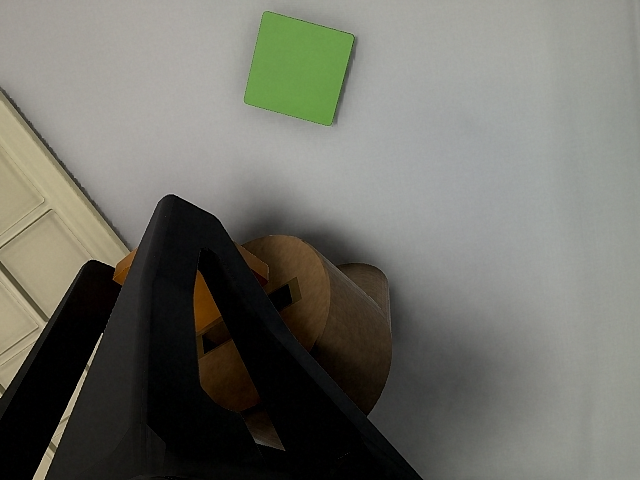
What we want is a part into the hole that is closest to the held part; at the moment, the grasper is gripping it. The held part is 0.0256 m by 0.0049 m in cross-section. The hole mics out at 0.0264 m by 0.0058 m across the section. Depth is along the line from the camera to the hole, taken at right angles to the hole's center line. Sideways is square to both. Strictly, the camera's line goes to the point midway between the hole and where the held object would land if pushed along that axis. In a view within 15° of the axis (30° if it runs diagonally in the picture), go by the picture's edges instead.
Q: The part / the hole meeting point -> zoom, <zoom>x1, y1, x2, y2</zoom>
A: <zoom>180, 190, 380, 390</zoom>
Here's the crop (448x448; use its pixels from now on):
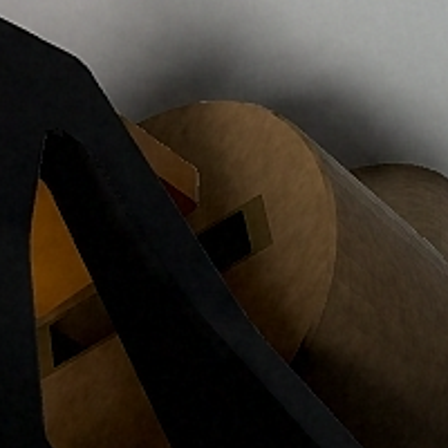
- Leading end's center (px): [117, 248]
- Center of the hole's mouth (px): [147, 289]
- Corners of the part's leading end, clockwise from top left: [40, 287], [203, 172], [202, 206], [36, 321]
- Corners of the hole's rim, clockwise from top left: [49, 325], [242, 209], [251, 251], [53, 368]
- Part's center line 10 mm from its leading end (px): [47, 201]
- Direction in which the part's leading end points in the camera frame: [0.67, 0.53, 0.51]
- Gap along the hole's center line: 3 mm
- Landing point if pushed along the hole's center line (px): [134, 260]
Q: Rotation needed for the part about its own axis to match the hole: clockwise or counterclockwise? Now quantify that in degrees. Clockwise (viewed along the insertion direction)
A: Counterclockwise, 4°
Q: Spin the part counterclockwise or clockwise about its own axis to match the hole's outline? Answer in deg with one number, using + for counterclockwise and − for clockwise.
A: 4
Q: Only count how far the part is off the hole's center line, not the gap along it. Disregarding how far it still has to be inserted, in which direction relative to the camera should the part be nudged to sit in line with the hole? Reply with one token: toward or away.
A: toward
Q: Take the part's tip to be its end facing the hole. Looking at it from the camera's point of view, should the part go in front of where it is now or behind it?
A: front
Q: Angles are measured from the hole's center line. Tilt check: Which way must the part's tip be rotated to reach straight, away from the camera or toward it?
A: The tip must be rotated 12° away from the camera.
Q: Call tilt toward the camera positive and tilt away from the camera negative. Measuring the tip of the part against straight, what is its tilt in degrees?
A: +12°
